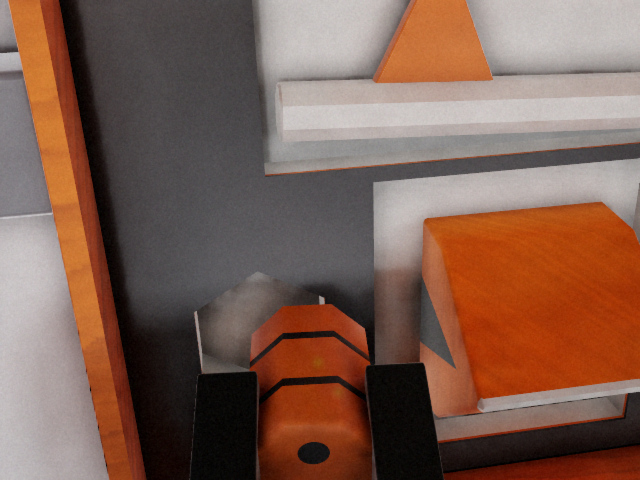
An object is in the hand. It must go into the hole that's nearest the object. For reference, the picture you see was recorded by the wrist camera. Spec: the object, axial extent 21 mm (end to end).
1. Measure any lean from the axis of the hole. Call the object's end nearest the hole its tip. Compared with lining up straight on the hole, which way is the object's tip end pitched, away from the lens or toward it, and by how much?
Toward the lens, 7°
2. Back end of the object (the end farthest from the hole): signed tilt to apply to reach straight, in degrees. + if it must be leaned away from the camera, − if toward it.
-7°
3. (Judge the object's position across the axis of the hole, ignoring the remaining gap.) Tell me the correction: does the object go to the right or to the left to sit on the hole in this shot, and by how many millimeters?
To the left, 5.9 millimeters
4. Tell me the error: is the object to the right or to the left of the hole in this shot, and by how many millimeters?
To the right, 5.9 millimeters
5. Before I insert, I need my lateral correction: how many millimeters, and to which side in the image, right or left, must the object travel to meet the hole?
5.9 mm, left
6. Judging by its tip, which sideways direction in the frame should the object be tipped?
Left
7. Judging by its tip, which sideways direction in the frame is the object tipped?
Right
